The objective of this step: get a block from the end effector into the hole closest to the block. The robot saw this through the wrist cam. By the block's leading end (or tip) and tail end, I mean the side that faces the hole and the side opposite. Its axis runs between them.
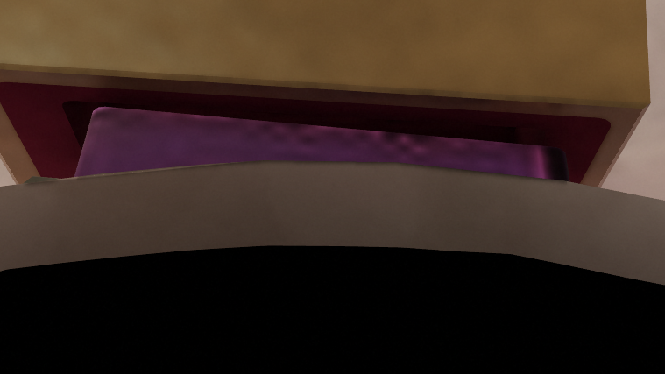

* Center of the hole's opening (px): [307, 166]
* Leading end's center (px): [325, 210]
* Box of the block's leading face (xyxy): [90, 104, 568, 300]
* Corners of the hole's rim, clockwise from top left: [59, 99], [548, 129], [508, 220], [102, 197]
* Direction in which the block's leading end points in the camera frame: [0.00, -0.73, 0.68]
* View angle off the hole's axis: 65.6 degrees
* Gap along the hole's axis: 7.9 mm
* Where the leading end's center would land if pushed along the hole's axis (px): [328, 160]

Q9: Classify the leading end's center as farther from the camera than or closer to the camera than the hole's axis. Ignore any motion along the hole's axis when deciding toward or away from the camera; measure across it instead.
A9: Closer

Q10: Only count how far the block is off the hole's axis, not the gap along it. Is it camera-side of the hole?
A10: Yes.

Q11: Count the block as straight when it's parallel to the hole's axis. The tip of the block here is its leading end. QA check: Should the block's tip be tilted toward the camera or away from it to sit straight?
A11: The tip should be tilted 23.3° toward the camera.

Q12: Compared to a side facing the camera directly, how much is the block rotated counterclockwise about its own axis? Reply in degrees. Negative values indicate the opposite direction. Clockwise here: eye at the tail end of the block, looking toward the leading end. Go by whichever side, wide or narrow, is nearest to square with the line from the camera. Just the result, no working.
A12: -1.4

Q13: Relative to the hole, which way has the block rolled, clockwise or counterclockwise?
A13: Clockwise

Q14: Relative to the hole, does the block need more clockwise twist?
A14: No.
